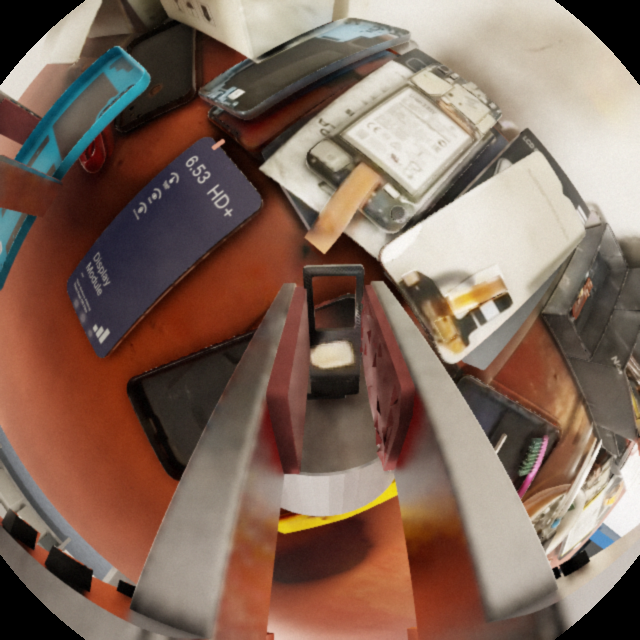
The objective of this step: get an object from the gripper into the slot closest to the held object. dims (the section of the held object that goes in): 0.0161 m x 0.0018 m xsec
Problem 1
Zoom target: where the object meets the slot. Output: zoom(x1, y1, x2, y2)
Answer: zoom(270, 230, 520, 480)
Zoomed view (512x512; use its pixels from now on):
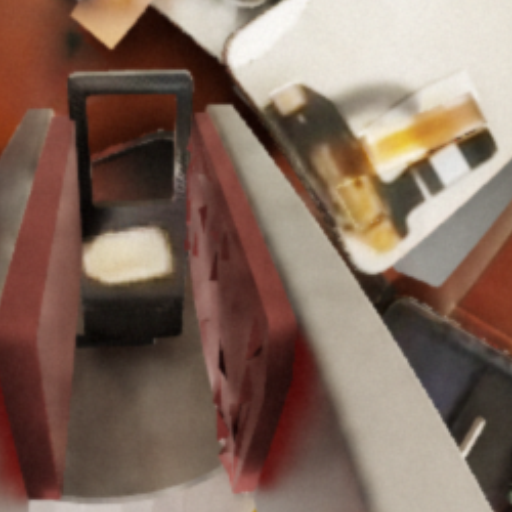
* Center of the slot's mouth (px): (102, 340)
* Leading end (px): (133, 337)
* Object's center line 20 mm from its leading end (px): (131, 238)
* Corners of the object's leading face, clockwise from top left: (85, 336), (181, 332), (182, 338), (84, 342)
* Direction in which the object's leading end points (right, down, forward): [0.05, 0.88, 0.47]
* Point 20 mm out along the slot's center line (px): (98, 238)
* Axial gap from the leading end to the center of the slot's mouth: 1 mm
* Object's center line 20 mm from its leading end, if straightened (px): (133, 233)
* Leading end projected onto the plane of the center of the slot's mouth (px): (133, 342)
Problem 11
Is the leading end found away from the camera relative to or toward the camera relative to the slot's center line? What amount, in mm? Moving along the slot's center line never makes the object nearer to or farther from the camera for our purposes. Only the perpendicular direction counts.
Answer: 1 mm toward
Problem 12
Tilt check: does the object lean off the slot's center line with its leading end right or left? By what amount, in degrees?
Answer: 0.8° right
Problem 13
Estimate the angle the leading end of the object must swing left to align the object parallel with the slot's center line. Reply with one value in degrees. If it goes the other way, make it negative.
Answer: +0.8
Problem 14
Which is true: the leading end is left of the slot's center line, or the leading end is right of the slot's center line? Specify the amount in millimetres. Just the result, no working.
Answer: 5 mm right
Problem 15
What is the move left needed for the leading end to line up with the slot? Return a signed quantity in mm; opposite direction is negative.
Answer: +5
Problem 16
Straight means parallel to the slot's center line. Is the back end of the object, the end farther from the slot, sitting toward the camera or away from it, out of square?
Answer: Toward the camera
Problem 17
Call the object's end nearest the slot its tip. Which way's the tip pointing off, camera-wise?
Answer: Away from the camera.
